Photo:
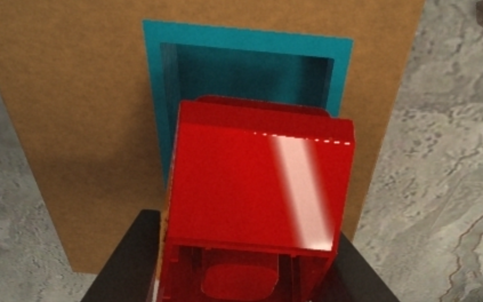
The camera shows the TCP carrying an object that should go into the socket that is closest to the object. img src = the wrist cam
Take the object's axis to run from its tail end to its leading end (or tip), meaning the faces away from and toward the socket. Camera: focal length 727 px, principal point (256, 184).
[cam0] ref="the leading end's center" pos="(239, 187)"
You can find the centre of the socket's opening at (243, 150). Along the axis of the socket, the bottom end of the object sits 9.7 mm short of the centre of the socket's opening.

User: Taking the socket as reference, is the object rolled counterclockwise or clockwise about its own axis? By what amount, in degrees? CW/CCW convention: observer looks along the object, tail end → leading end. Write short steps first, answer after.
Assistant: Across its leading end, its midline runs from (178, 181) to (299, 193)
Matched to the socket, that would run from (178, 187) to (300, 188)
So it's rolled about 9° clockwise
=> 9 degrees clockwise

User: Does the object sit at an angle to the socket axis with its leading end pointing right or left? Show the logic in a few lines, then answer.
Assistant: Leading end at (239, 187)
20 mm back along its center line: (239, 269)
If it were straight, that would be at (229, 270)
The difference has a component of 9.8 px right
At about 4.93 px/mm, that's 9.8 / 4.93 = 2.0 mm
Its tail end leans asin(2.0 / 20) = 6° that way, so its leading end points left
=> Left

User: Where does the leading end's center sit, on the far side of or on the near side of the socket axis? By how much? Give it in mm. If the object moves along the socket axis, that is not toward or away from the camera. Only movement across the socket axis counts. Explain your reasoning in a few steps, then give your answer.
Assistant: Leading end at (239, 187), socket at (243, 150)
Gap along the axis ≈ 9.7 mm
Pushed straight in, it lands at (244, 151)
Its miss has a component of 0.7 px to the far side
Scale that way ≈ 2.57 px/mm
Offset = 0.7 / 2.57 = 0.3 mm
=> 0.3 mm to the far side

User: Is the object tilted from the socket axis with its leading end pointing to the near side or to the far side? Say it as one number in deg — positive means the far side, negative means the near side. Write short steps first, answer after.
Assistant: Leading end at (239, 187)
20 mm back along its center line: (239, 269)
If it were straight, that would be at (229, 270)
The difference has a component of 1.9 px to the near side
At about 2.17 px/mm, that's 1.9 / 2.17 = 0.9 mm
Its tail end leans asin(0.9 / 20) = 3° that way, so its leading end points to the far side
=> 3

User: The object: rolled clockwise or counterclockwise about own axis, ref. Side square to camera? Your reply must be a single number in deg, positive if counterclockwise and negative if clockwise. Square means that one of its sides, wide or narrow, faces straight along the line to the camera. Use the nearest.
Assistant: -9

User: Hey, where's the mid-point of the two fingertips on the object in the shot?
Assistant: (247, 226)

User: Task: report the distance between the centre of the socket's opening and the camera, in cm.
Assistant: 16.4 cm

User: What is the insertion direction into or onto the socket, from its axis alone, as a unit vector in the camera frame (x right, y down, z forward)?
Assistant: [0.09, -0.84, 0.54]

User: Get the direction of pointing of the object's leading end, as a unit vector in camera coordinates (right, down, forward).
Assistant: [-0.01, -0.82, 0.57]

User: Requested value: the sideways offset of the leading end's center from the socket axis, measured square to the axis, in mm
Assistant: 0.3
